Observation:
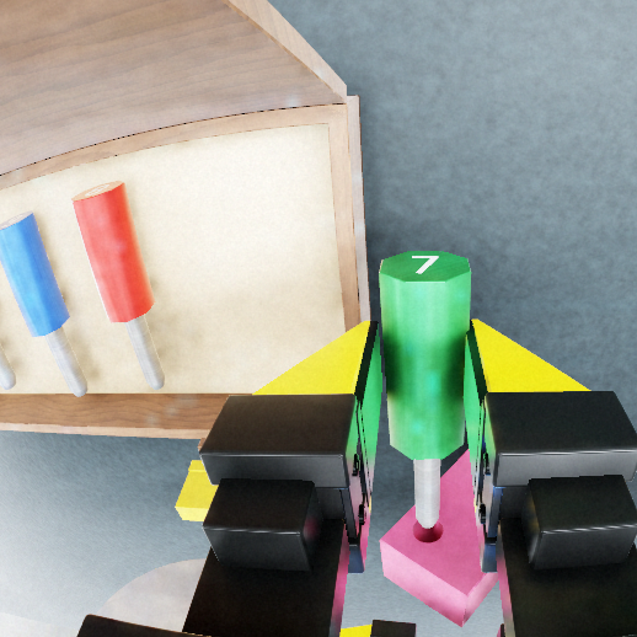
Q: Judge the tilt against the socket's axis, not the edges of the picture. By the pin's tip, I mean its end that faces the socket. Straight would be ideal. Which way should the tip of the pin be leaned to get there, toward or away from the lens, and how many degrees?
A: Away from the lens, 4°

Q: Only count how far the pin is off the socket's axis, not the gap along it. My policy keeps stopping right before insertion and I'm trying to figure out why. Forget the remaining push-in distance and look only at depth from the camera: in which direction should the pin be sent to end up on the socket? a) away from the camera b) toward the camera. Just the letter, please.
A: a

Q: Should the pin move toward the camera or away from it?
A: away
